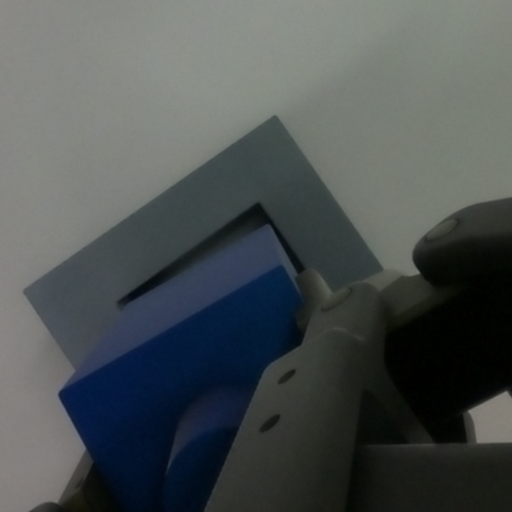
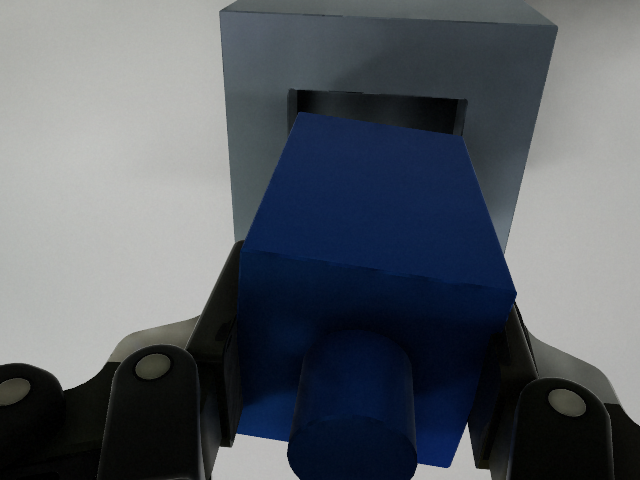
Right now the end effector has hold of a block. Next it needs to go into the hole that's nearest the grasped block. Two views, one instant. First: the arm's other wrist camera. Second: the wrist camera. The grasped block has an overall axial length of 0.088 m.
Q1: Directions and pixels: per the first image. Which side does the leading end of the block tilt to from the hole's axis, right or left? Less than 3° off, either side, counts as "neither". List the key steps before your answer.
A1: Leading end at (237, 335)
50 mm back along its center line: (234, 401)
If it were straight, that would be at (237, 397)
The difference has a component of 2.9 px left
At about 5.02 px/mm, that's 2.9 / 5.02 = 0.6 mm
Its rear end leans asin(0.6 / 50) = 1° that way, so its leading end points right
So: neither
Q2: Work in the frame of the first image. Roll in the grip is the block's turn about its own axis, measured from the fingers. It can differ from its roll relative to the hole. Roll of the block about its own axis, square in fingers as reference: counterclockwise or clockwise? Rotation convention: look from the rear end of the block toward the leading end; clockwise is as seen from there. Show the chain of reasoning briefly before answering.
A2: Across its leading end, its midline runs from (165, 377) to (308, 294)
Square in the fingers, that would run from (170, 384) to (304, 287)
So it's rolled about 6° clockwise
So: clockwise
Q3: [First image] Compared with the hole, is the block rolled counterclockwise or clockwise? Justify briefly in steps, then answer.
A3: Across its leading end, its midline runs from (165, 377) to (308, 294)
Matched to the hole, that would run from (170, 384) to (304, 287)
So it's rolled about 6° clockwise
So: clockwise
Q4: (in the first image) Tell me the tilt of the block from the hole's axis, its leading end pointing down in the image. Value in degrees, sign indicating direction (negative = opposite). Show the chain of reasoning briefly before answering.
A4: Leading end at (237, 335)
50 mm back along its center line: (234, 401)
If it were straight, that would be at (237, 397)
The difference has a component of 4.1 px down in the image
At about 5.16 px/mm, that's 4.1 / 5.16 = 0.8 mm
Its rear end leans asin(0.8 / 50) = 1° that way, so its leading end points up in the image
So: -1
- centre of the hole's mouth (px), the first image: (237, 324)
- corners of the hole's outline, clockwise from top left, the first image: (114, 302), (258, 200), (359, 345), (215, 450)
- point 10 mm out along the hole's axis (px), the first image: (237, 332)
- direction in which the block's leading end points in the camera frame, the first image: [-0.02, 0.06, 1.00]
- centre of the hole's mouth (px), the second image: (369, 176)
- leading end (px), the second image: (366, 197)
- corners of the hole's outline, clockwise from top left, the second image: (287, 88), (467, 98), (442, 252), (288, 239)
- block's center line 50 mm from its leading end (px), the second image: (360, 304)
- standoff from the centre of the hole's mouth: 14.4 mm
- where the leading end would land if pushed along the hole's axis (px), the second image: (369, 176)
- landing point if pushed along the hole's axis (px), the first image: (237, 323)
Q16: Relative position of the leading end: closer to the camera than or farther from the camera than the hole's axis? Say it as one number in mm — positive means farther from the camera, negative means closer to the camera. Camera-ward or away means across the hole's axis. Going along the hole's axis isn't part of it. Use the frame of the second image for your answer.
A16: 0.1
